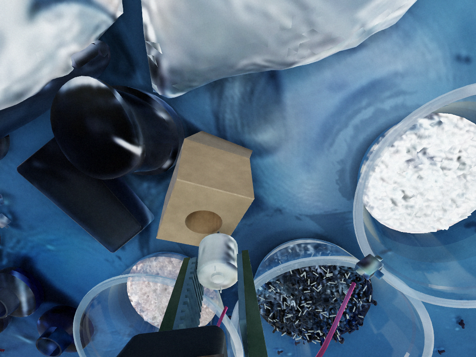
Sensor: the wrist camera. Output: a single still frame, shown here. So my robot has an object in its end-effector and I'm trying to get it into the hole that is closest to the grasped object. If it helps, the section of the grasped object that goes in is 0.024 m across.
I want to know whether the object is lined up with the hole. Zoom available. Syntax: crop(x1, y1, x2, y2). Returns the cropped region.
crop(130, 127, 360, 357)
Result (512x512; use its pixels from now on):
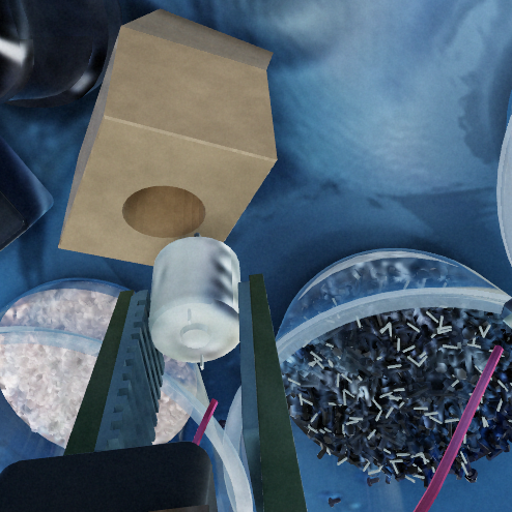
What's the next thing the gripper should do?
Swing the object's back end 12° further from the camera, pivoting on its leading end. Move the object 10.2 mm to the left and 1.4 mm nearer to the camera. Then guide it straight in.
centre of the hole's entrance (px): (164, 213)
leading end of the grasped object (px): (197, 234)
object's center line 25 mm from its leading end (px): (196, 299)
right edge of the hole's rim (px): (205, 214)
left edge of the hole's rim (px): (122, 211)
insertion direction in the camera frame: [-0.04, -0.67, 0.74]
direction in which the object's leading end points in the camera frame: [-0.05, -0.51, 0.86]
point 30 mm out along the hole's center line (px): (158, 302)
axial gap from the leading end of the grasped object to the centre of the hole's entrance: 6.7 mm
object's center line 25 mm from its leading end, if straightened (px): (196, 311)
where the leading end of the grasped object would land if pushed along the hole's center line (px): (197, 216)
